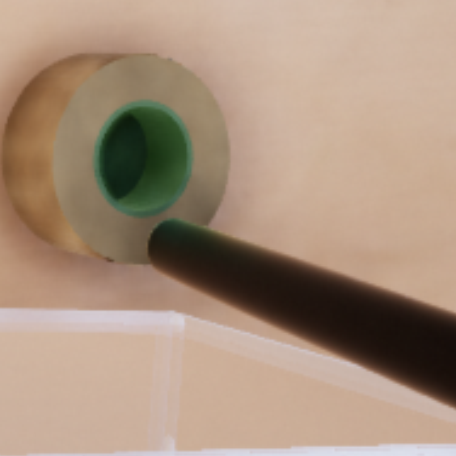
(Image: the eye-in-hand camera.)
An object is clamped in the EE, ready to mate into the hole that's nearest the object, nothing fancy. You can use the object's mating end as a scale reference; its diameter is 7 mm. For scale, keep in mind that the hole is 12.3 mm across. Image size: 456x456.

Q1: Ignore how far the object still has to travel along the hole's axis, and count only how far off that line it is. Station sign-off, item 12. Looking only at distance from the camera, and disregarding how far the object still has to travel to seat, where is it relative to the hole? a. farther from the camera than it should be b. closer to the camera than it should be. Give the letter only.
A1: a

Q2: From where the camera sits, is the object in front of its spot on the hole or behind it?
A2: behind

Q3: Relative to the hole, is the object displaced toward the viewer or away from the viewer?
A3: Away from the viewer

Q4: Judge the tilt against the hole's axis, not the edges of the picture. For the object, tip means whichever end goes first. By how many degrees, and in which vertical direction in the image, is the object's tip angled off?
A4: 5° up

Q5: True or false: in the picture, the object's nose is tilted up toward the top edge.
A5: True

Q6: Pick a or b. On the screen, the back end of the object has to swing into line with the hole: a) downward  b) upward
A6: b

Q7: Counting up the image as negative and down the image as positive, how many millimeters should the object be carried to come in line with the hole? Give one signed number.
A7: -9.4 mm

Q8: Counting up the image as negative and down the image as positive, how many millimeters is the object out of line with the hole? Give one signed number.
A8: +9.4 mm
